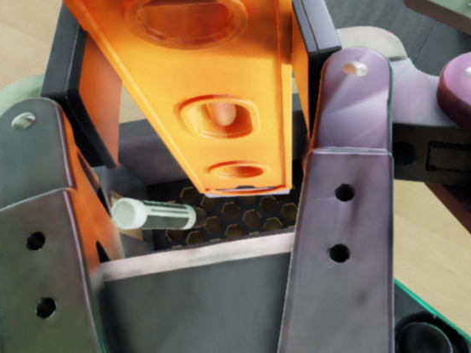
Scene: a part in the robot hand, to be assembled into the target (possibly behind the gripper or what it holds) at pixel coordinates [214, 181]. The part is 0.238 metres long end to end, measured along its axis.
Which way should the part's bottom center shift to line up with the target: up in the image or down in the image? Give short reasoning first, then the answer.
Bottom at [247, 187], target at [214, 181]
Gap along the axis ≈ 20.0 mm
Pushed straight in, it lands at [248, 193]
Its miss has a component of 13.0 px down in the image
Scale that way ≈ 1.78 px/mm
Offset = 13.0 / 1.78 = 7.3 mm
Answer: up
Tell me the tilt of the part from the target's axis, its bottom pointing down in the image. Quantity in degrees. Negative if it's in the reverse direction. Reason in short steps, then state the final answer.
Bottom at [247, 187]
50 mm back along its center line: [241, 163]
If it were straight, that would be at [242, 166]
The difference has a component of 2.7 px up in the image
At about 2.29 px/mm, that's 2.7 / 2.29 = 1.2 mm
Its back end leans asin(1.2 / 50) = 1° that way, so its bottom points down in the image
Answer: 1
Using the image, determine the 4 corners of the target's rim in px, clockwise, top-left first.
[96, 144], [313, 107], [337, 219], [109, 259]
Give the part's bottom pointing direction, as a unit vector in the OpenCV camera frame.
[0.04, 0.26, 0.97]
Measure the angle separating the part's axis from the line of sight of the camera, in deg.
12
